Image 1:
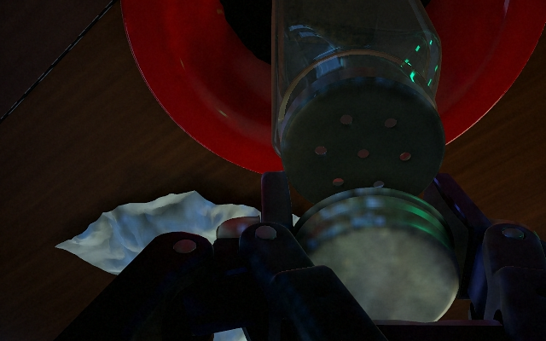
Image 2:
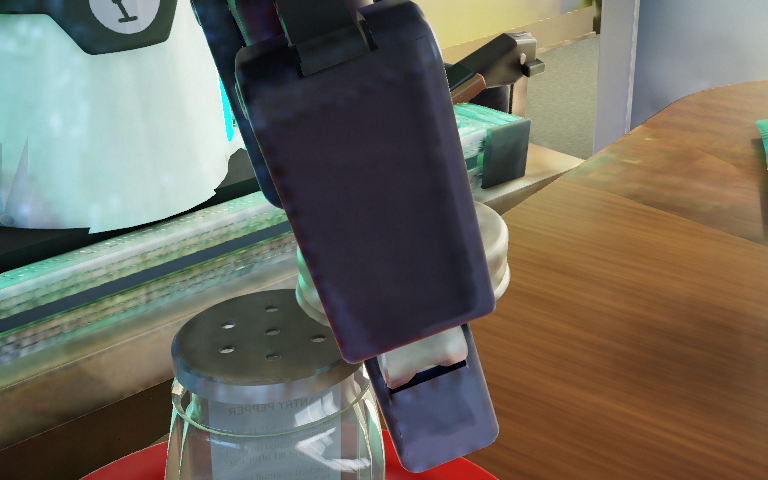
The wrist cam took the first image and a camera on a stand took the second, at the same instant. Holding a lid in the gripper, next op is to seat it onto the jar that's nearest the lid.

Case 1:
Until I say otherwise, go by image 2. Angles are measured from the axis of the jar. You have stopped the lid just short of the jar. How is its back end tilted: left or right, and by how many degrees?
Left, 2°
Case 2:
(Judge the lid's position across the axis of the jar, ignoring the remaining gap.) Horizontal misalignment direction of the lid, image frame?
right
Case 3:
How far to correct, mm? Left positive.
28.3 mm
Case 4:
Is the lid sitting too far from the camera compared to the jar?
Yes
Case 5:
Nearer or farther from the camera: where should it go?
nearer
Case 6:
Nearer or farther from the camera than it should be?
farther
